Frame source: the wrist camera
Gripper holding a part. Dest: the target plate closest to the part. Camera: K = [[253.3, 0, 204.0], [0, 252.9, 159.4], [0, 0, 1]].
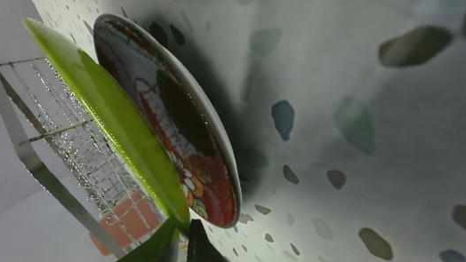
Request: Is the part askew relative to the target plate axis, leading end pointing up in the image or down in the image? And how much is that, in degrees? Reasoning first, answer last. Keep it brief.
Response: Leading end at (138, 128)
10 mm back along its center line: (125, 136)
If it were straight, that would be at (125, 135)
The difference has a component of 0.8 px down in the image
At about 1.59 px/mm, that's 0.8 / 1.59 = 0.5 mm
Its tail end leans asin(0.5 / 10) = 3° that way, so its leading end points up in the image
=> up, 3 deg
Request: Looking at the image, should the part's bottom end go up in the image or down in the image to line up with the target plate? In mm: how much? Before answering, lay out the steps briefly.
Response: Leading end at (138, 128), target plate at (159, 138)
Gap along the axis ≈ 10.5 mm
Pushed straight in, it lands at (151, 120)
Its miss has a component of 18.8 px up in the image
Scale that way ≈ 1.47 px/mm
Offset = 18.8 / 1.47 = 12.8 mm
=> down, 12.8 mm
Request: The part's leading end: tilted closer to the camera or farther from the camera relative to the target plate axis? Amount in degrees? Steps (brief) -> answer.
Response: If it were straight, the part would be seen about 78° from end-on
It's seen about 83° from end-on
Its tail end leans 83 - 78 = 5° farther from the camera, so its leading end points closer to the camera
=> closer, 5 deg
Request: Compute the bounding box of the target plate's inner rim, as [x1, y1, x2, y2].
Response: [96, 21, 234, 226]
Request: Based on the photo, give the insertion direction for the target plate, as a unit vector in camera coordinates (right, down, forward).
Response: [0.76, -0.54, 0.35]
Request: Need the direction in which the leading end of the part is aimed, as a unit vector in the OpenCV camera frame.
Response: [0.77, -0.58, 0.26]
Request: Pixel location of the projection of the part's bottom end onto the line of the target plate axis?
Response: (146, 145)
